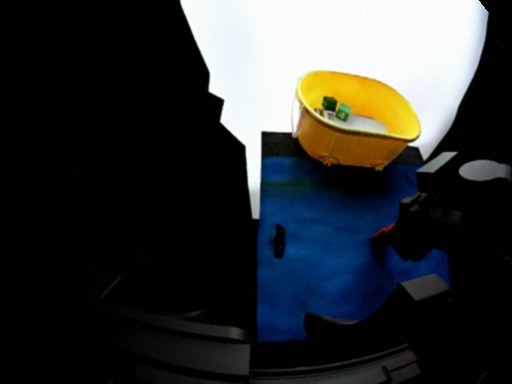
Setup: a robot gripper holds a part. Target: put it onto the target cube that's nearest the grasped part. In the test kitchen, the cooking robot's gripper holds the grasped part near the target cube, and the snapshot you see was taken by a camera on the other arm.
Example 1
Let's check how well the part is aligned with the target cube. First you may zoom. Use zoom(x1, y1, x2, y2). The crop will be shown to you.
zoom(330, 190, 430, 290)
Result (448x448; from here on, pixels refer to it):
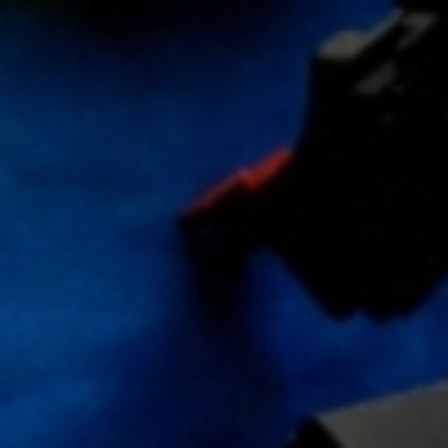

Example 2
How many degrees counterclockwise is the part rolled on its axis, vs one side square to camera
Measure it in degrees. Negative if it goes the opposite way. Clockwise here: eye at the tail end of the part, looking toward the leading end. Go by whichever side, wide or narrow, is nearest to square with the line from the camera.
2

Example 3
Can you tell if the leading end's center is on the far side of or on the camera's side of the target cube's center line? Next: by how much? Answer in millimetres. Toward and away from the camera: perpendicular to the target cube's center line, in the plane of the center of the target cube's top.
Can't tell exactly from this view: probably between 9.0 mm to the camera's side and 2.0 mm to the far side. A closer look or another angle would help.

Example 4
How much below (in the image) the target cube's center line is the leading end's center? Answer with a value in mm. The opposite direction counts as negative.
1.2
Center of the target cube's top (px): [244, 213]
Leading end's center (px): [247, 214]
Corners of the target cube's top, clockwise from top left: [206, 203], [247, 168], [281, 222], [241, 259]
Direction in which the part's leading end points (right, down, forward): [0.05, 0.49, 0.87]
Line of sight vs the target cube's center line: 37°
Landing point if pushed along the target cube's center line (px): [242, 217]
